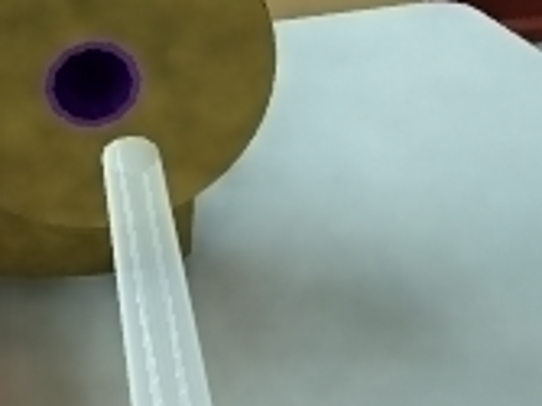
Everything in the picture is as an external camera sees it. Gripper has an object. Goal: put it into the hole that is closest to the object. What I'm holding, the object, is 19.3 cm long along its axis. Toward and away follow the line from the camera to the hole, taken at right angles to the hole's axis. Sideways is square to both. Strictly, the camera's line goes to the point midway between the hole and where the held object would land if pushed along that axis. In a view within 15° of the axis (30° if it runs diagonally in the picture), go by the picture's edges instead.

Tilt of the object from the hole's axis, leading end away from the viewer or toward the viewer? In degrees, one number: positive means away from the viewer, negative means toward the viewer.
-14.6
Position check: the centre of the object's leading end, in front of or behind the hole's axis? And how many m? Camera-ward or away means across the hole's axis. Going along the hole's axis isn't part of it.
Behind, 0.0047 m
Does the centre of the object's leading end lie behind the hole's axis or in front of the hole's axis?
Behind
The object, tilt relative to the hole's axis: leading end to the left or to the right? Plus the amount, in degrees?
Right, 11.3 degrees
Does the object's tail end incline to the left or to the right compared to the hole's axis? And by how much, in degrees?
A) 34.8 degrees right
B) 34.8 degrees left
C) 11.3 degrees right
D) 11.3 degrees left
D
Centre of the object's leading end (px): (130, 155)
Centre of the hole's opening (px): (92, 85)
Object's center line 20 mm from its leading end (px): (157, 320)
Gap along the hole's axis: 0.0110 m
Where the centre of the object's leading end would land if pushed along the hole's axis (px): (110, 114)
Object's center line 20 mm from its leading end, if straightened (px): (186, 270)
